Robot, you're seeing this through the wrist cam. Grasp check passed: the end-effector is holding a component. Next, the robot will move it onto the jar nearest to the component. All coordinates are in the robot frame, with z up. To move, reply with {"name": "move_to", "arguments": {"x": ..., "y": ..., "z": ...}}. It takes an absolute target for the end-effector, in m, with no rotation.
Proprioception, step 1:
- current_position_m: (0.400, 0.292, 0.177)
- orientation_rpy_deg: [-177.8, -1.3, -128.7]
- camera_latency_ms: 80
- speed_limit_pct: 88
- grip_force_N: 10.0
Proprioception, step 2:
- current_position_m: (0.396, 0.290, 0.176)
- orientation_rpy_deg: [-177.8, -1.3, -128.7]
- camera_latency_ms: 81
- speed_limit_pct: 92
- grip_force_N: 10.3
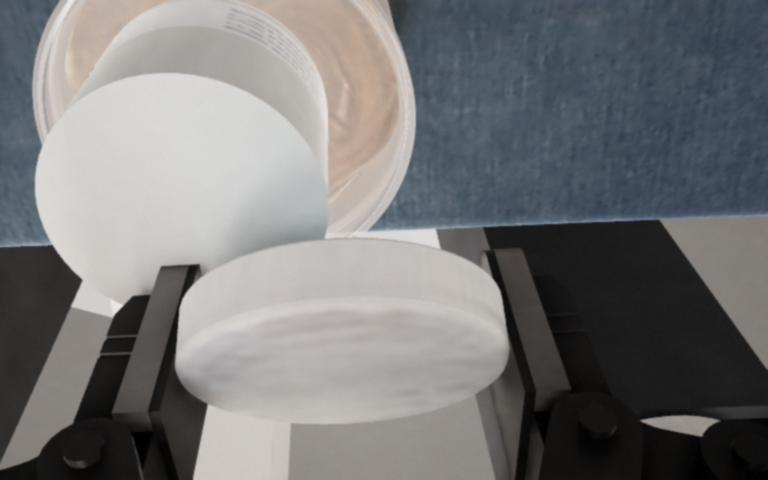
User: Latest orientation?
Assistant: [-177.8, -1.3, -128.7]
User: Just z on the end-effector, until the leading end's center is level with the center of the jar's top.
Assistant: {"name": "move_to", "arguments": {"x": 0.396, "y": 0.290, "z": 0.162}}
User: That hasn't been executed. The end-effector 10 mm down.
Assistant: {"name": "move_to", "arguments": {"x": 0.396, "y": 0.290, "z": 0.166}}
